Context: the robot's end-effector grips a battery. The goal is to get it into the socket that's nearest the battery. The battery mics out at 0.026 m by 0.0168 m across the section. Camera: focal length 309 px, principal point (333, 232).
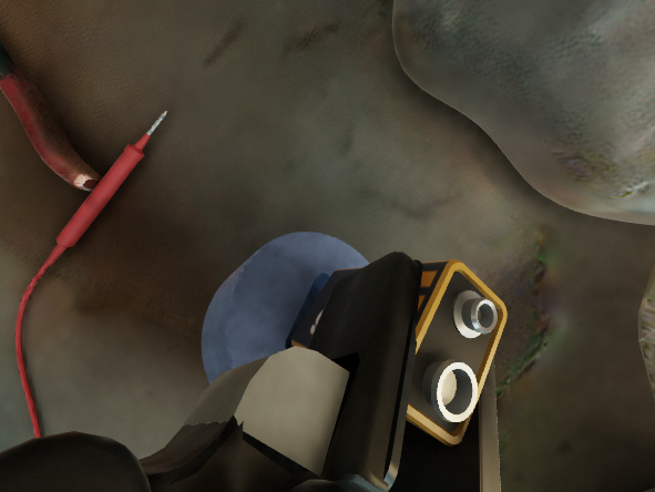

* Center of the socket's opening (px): (326, 322)
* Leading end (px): (334, 318)
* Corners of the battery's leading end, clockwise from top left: (336, 265), (375, 297), (332, 375), (286, 343)
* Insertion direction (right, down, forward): [-0.55, 0.38, 0.75]
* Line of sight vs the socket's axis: 33.6°
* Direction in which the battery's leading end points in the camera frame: [-0.44, 0.14, 0.89]
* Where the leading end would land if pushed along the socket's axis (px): (325, 321)

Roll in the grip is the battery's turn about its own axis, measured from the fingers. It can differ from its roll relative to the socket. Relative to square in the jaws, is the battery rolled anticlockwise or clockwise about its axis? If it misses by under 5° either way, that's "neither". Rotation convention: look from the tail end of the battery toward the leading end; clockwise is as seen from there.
neither

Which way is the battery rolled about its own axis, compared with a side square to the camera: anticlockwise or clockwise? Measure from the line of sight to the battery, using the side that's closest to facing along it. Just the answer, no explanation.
Clockwise

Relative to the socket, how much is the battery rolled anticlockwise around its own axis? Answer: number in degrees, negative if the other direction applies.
-2.3

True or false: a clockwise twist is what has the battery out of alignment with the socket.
True

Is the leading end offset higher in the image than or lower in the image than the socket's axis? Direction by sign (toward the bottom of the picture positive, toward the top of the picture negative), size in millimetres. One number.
-0.2

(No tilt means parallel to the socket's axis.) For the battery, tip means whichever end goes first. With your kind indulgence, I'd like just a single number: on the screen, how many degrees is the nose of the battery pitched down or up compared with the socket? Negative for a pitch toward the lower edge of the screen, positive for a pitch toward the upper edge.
+12.8°

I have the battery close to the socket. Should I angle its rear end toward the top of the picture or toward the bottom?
Top

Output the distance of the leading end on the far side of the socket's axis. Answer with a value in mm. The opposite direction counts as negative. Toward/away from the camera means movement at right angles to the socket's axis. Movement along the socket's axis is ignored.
-0.5

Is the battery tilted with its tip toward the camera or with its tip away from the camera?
It's tilted 11.4° with its tip away from the camera.
